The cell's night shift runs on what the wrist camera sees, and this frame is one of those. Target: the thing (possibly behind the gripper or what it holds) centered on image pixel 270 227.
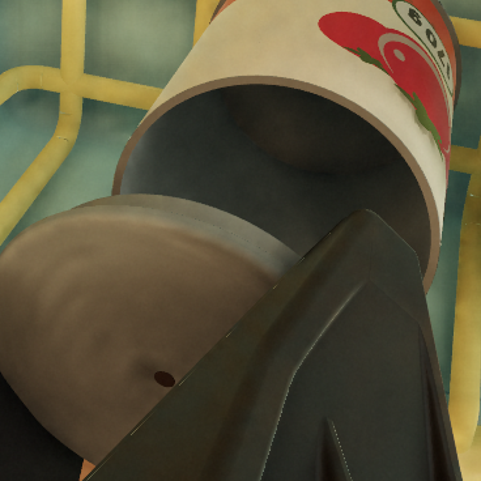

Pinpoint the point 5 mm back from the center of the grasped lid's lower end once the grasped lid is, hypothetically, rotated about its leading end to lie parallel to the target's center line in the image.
[175, 359]
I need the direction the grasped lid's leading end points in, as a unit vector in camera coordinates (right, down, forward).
[0.31, -0.55, 0.78]
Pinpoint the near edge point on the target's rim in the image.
[324, 95]
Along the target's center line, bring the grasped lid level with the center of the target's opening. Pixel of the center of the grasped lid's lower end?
[228, 235]
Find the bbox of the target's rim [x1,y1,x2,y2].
[119, 84, 431, 354]
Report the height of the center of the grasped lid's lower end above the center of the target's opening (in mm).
21.3 mm
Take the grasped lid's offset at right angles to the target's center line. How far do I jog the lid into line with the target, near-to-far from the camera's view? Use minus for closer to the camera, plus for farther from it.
-3.7 mm
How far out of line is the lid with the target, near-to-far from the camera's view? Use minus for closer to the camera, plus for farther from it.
+3.7 mm
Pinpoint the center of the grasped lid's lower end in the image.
[186, 332]
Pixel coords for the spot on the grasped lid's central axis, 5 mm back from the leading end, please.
[172, 363]
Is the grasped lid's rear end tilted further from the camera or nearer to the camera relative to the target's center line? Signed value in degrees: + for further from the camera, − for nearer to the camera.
9
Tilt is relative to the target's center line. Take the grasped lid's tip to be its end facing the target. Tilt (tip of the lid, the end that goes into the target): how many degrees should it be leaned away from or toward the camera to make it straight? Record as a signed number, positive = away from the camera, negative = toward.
9°
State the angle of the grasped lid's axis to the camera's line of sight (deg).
50°
